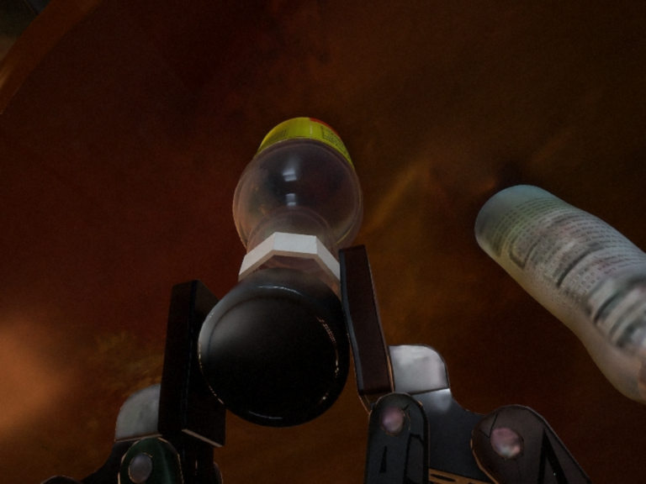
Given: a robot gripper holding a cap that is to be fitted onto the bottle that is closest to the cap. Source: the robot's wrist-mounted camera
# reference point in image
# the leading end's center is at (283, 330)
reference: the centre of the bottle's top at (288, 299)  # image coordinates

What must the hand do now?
Tilt the cap's tail end 6.7° to the right and 8.5° further from the camera, pivoting on its leading end. Shift the cap 6.7 mm nearer to the camera. Then push it straight on.
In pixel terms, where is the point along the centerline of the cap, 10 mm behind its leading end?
(277, 346)
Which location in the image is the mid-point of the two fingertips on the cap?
(276, 279)
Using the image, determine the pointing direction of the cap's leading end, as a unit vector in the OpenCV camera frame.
[0.07, -0.20, 0.98]
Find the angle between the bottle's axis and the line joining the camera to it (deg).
27.6
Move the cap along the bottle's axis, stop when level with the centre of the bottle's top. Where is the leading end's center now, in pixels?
(284, 321)
